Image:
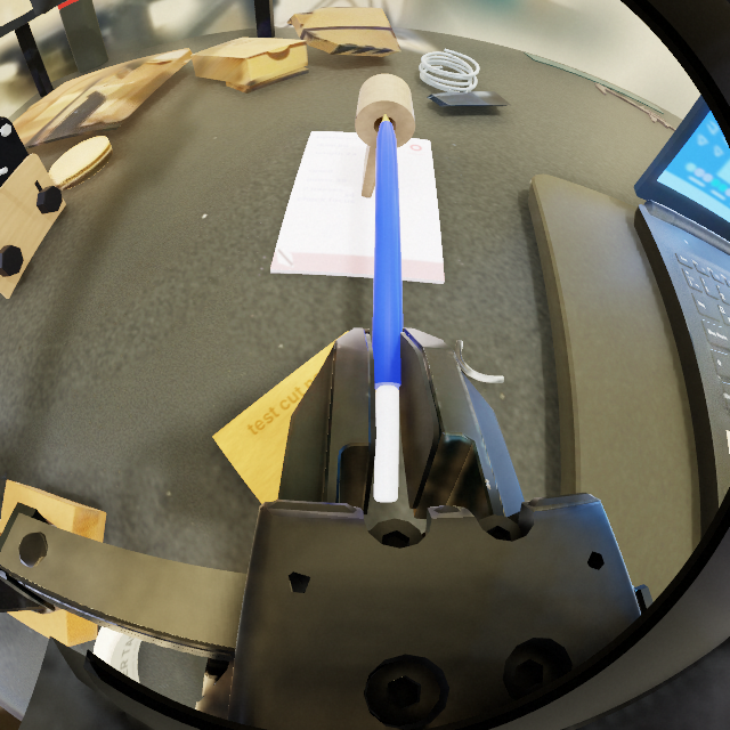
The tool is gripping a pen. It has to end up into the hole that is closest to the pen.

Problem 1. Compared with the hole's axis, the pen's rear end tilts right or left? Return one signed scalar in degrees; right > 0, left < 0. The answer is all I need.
1
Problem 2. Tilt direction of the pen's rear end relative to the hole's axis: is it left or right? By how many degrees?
1° right
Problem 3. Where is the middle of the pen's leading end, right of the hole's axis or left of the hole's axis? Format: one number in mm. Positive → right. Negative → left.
0
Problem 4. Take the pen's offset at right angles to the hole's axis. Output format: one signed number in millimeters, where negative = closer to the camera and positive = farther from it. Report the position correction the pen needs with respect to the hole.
7
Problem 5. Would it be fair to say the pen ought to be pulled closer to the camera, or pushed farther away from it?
pushed
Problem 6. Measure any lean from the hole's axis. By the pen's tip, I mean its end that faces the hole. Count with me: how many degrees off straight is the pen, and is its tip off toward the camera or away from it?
6 degrees, toward the camera.
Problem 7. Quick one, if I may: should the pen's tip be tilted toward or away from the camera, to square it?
Away
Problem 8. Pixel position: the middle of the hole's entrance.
[385, 126]
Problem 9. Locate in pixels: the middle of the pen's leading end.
[385, 114]
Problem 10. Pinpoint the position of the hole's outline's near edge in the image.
[385, 116]
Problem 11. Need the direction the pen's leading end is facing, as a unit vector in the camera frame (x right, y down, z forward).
[0.03, -0.94, 0.34]
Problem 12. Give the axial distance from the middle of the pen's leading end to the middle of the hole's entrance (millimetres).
0
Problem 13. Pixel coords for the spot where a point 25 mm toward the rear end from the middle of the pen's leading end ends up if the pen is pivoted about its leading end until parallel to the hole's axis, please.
[385, 138]
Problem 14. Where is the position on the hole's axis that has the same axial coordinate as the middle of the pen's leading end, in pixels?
[385, 126]
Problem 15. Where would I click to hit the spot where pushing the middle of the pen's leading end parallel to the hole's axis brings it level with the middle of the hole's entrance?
[385, 114]
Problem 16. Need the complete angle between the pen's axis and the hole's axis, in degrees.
6
